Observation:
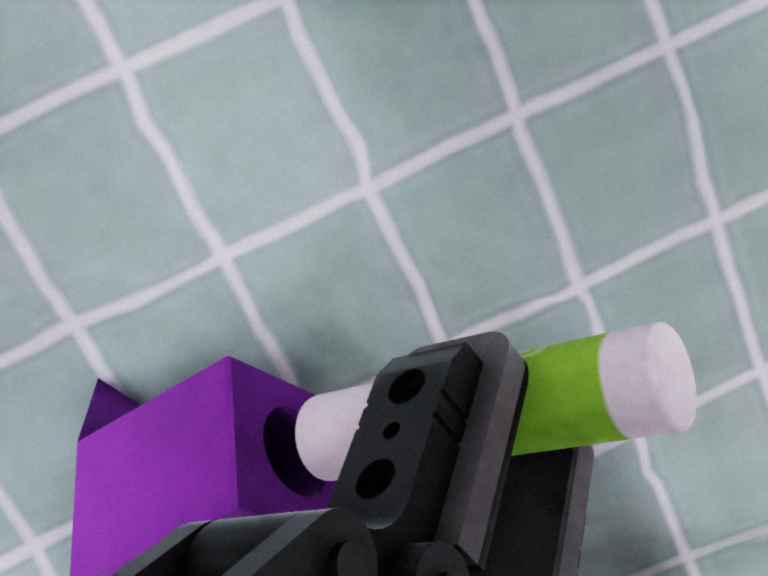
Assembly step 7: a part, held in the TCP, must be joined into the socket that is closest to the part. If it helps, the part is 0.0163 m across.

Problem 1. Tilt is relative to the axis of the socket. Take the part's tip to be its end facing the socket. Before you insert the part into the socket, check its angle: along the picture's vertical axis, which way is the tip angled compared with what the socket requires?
Up
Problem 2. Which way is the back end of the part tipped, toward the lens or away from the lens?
Toward the lens
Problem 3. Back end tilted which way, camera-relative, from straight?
Toward the camera.
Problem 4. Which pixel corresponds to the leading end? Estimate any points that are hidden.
[322, 437]
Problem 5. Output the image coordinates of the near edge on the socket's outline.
[270, 463]
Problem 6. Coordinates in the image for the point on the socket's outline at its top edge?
[276, 407]
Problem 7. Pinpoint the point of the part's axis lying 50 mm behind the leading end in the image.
[556, 396]
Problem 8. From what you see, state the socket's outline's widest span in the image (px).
95 px
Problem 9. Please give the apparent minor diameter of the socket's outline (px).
56 px
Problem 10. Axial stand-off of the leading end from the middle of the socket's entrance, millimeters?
6.7 mm
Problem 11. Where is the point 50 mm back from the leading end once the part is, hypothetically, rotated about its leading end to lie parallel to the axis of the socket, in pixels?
[548, 328]
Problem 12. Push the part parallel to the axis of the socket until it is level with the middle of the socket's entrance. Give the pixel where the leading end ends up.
[296, 450]
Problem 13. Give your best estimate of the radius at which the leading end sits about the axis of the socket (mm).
0.1 mm
